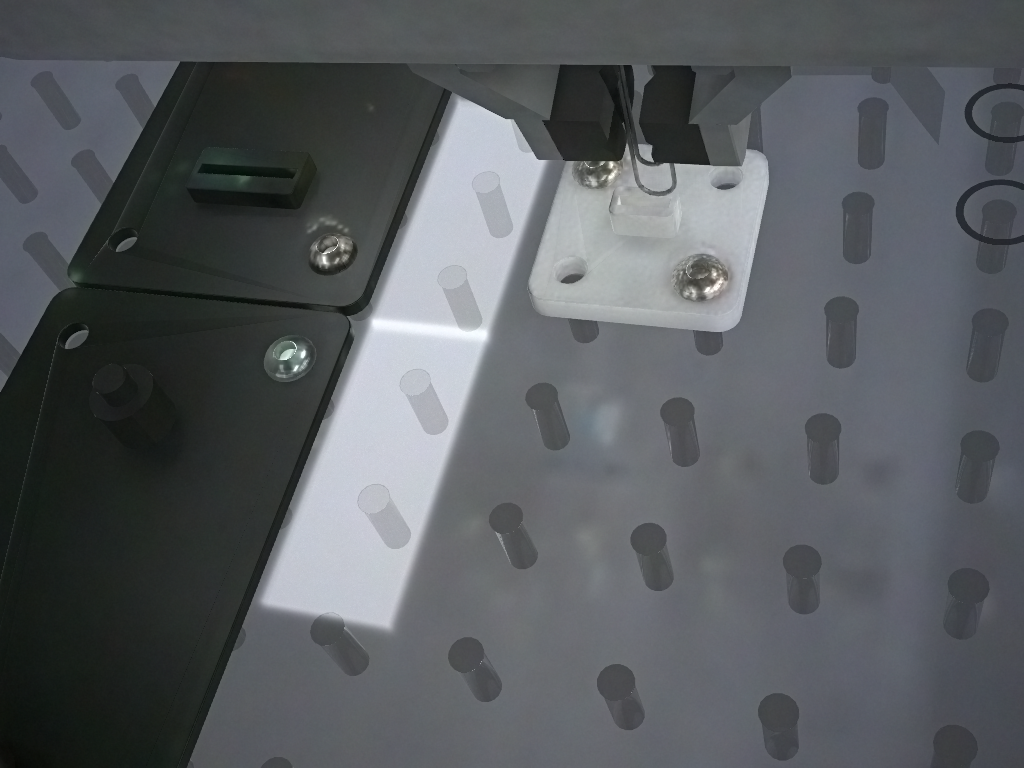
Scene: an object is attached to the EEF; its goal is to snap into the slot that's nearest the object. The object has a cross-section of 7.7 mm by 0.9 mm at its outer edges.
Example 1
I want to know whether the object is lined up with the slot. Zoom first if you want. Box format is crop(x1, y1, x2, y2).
crop(550, 70, 760, 280)
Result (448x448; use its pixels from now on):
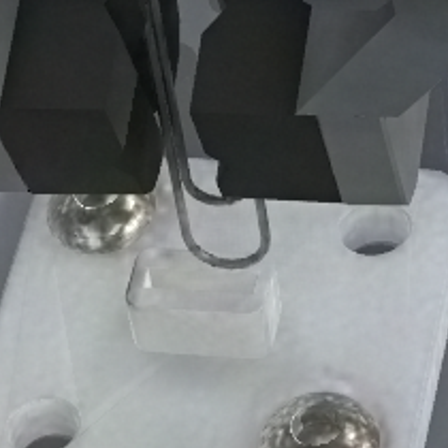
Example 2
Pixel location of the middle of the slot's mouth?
[199, 279]
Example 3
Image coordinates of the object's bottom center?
[231, 268]
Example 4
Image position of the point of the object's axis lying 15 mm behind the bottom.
[208, 140]
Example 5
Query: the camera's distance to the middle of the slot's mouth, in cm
23.5 cm
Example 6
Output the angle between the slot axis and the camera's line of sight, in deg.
42
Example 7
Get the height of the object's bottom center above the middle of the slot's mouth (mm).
2.5
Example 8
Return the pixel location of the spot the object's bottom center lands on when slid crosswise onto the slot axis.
[195, 260]
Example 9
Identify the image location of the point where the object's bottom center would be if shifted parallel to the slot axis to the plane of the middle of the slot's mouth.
[234, 287]
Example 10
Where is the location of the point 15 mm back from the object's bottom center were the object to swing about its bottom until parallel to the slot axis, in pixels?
[210, 144]
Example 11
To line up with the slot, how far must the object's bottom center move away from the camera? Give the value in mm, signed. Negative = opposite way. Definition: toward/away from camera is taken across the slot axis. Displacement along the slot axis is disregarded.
1.7
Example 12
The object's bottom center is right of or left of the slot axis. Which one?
right
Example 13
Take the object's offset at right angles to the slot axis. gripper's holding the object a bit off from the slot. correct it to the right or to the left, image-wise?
to the left
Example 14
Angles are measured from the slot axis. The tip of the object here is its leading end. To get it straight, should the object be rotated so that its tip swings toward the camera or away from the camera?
Away from the camera
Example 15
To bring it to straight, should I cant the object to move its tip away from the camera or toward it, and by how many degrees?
Tip away from the camera, 2°
